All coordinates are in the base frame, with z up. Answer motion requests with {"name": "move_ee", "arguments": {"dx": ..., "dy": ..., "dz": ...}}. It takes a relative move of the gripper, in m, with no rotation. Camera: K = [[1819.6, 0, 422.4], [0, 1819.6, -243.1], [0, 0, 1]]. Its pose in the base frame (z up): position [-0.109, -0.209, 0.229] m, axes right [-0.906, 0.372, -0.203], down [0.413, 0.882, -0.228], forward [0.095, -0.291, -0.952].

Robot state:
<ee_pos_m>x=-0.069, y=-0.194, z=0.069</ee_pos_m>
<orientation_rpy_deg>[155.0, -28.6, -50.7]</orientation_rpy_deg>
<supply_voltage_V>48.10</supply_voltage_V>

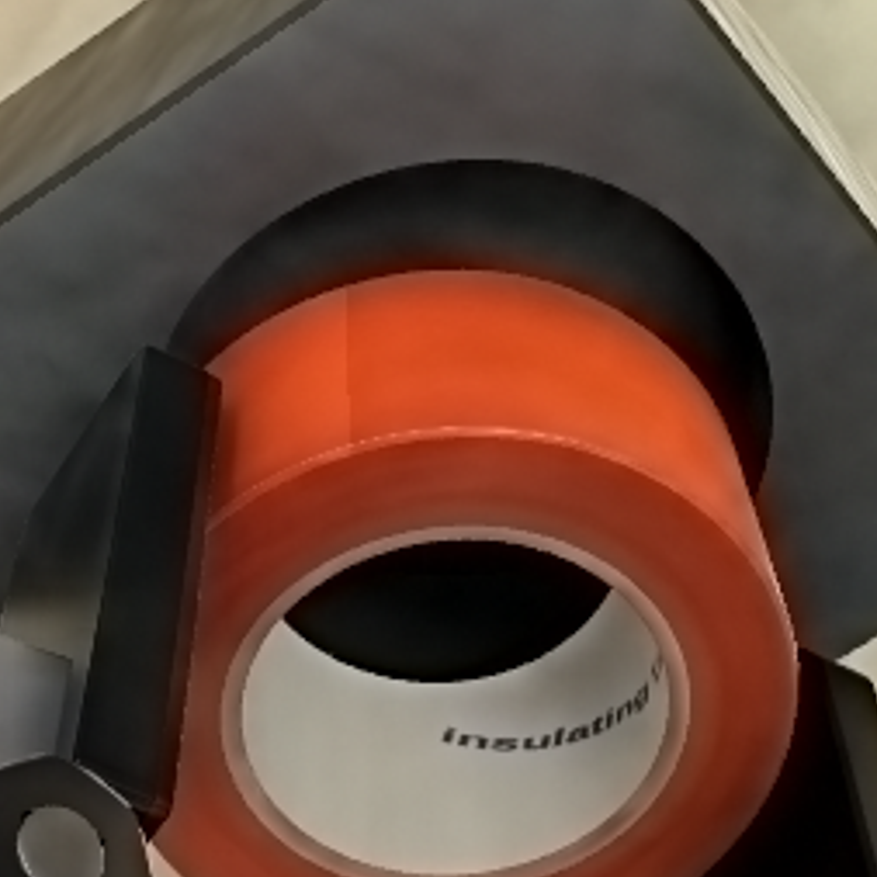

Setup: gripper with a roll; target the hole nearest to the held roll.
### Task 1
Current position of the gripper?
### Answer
x=-0.069, y=-0.194, z=0.069
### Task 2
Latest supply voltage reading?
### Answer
48.10 V
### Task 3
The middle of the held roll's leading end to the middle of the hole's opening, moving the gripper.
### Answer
{"name": "move_ee", "arguments": {"dx": -0.005, "dy": -0.006, "dz": 0.000}}
